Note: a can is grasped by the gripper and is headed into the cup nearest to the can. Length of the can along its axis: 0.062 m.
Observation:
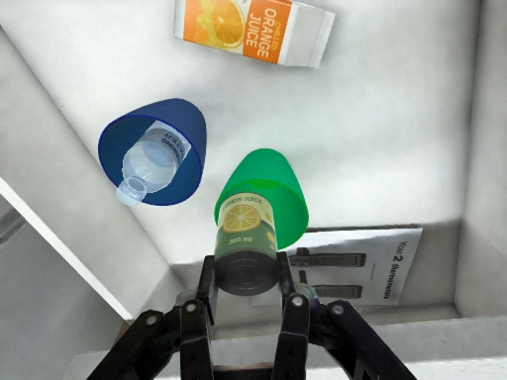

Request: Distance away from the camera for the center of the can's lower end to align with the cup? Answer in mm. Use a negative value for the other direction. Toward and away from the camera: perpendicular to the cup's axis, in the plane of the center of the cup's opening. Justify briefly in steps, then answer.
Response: Leading end at [246, 212], cup at [260, 219]
Gap along the axis ≈ 3.1 mm
Pushed straight in, it lands at [246, 210]
Its miss has a component of 7.1 px toward the camera
Scale that way ≈ 0.94 px/mm
Offset = 7.1 / 0.94 = 7.6 mm
So: +7.6
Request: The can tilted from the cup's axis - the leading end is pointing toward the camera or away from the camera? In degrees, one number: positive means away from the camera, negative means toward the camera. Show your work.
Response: If it were straight, the can would be seen about 40° from end-on
It's seen about 39° from end-on
Its rear end leans 40 - 39 = 1° toward the camera, so its leading end points away from the camera
So: +1
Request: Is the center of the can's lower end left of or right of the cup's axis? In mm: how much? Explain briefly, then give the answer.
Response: Leading end at [246, 212], cup at [260, 219]
Gap along the axis ≈ 3.1 mm
Pushed straight in, it lands at [246, 210]
Its miss has a component of 15.5 px left
Scale that way ≈ 1.23 px/mm
Offset = 15.5 / 1.23 = 12.6 mm
So: Left, 12.6 mm
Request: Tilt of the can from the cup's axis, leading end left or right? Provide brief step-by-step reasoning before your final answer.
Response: Leading end at [246, 212]
50 mm back along its center line: [246, 260]
If it were straight, that would be at [238, 261]
The difference has a component of 7.7 px right
At about 1.52 px/mm, that's 7.7 / 1.52 = 5.1 mm
Its rear end leans asin(5.1 / 50) = 6° that way, so its leading end points left
So: Left
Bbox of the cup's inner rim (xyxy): [216, 181, 307, 251]
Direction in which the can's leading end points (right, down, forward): [-0.02, -0.56, 0.83]
